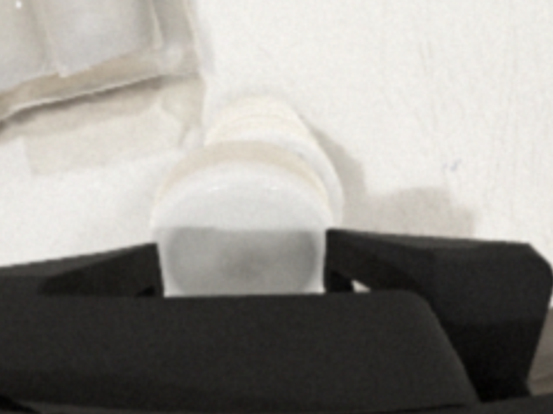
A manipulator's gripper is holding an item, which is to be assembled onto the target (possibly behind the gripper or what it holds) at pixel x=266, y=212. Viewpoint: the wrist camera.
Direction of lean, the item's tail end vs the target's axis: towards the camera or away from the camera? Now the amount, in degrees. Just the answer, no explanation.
15 deg away
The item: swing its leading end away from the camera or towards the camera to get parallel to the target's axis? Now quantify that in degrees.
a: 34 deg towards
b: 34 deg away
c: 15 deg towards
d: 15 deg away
d
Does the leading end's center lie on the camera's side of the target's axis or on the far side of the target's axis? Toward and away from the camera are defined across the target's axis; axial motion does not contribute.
Camera's side
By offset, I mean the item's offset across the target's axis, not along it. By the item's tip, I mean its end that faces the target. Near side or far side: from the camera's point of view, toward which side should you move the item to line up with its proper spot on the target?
Far side
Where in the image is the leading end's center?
(241, 219)
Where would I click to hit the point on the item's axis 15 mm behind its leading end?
(242, 249)
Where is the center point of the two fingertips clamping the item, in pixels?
(242, 257)
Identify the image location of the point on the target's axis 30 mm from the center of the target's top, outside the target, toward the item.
(271, 247)
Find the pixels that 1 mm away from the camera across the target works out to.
2.9
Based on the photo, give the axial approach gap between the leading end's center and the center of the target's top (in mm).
12.8
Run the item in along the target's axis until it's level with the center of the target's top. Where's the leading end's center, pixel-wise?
(241, 206)
